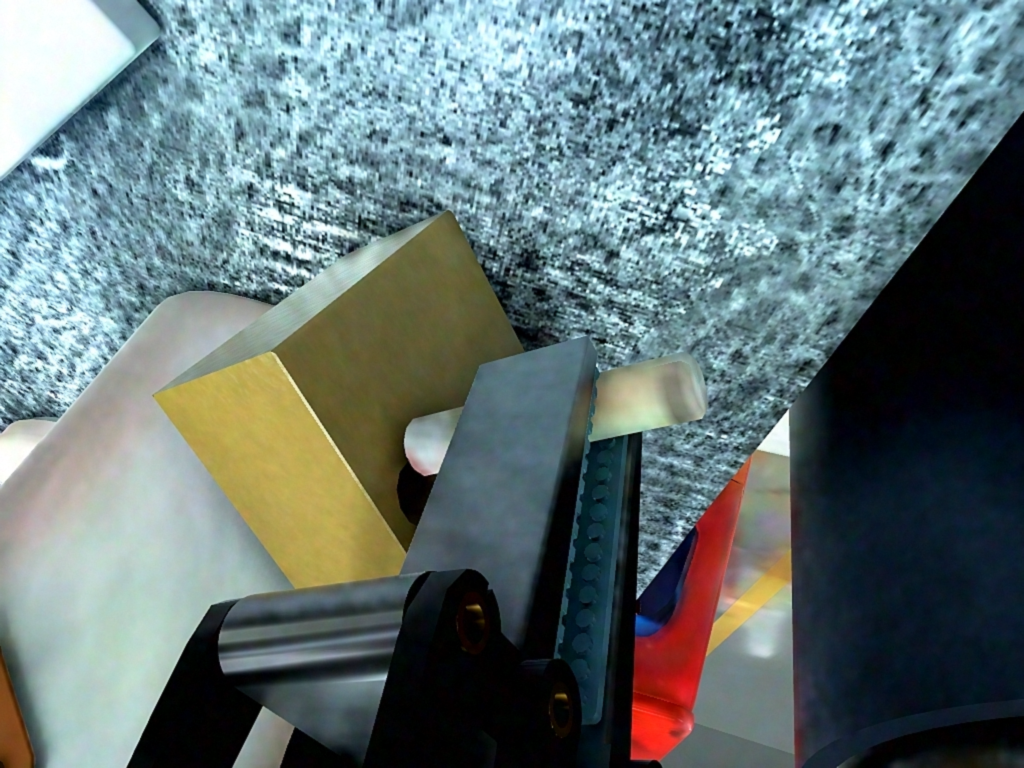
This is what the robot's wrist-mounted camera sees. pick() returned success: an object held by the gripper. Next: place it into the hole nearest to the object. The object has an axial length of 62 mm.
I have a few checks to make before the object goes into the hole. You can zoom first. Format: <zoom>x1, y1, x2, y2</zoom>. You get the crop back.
<zoom>310, 320, 550, 560</zoom>
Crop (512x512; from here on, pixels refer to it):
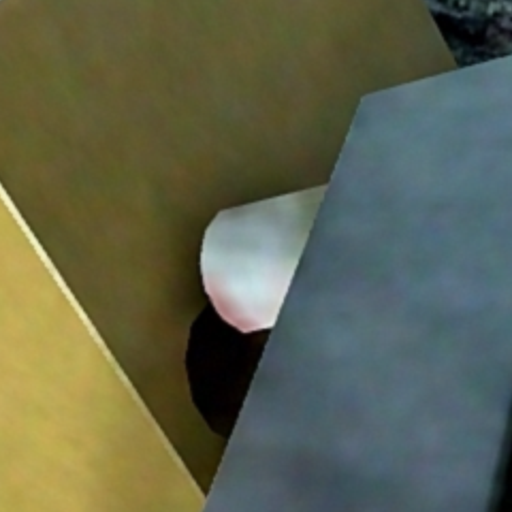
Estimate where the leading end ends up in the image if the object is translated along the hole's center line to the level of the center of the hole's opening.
[216, 275]
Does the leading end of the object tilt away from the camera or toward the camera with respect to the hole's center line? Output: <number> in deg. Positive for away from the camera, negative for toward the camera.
-5
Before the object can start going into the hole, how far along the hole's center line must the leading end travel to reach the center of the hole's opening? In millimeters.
2 mm
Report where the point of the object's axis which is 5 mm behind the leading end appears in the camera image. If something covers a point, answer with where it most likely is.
[271, 263]
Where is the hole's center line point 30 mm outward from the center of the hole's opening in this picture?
[484, 322]
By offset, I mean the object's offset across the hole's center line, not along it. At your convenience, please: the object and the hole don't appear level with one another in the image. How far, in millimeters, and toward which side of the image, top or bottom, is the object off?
Toward the top, 10 mm
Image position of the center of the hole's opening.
[235, 369]
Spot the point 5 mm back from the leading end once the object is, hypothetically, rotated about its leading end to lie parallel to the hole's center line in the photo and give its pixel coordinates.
[269, 263]
